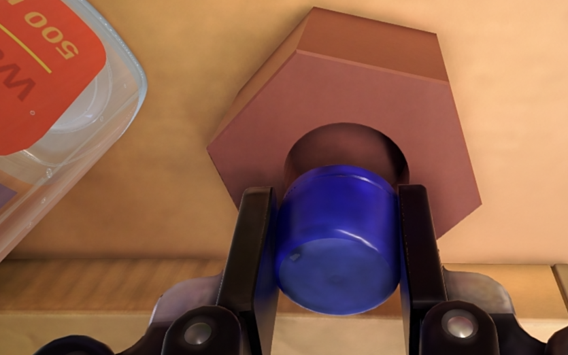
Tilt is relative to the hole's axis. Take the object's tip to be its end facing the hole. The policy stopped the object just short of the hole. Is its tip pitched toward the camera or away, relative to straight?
Its tip is pitched toward the camera.
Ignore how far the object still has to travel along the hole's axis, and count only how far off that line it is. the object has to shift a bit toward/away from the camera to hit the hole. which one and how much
toward, 5.8 mm
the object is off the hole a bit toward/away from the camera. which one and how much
away, 5.8 mm
